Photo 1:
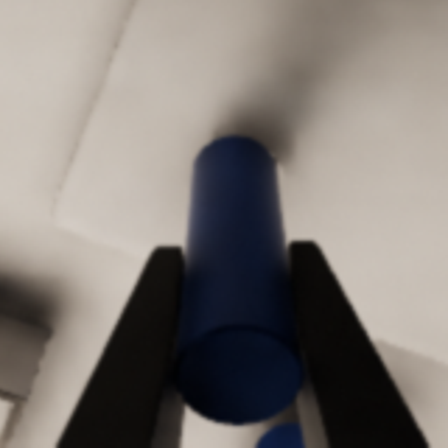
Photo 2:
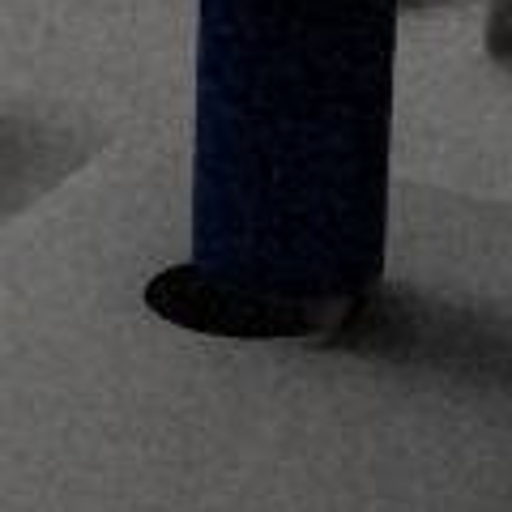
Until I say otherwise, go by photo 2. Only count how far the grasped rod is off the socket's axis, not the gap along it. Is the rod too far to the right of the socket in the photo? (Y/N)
Y
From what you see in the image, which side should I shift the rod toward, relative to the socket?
The left
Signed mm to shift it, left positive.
3.1 mm
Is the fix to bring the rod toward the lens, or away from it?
Toward the lens, 0.9 mm.
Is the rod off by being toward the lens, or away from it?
Away from the lens, 0.9 mm.
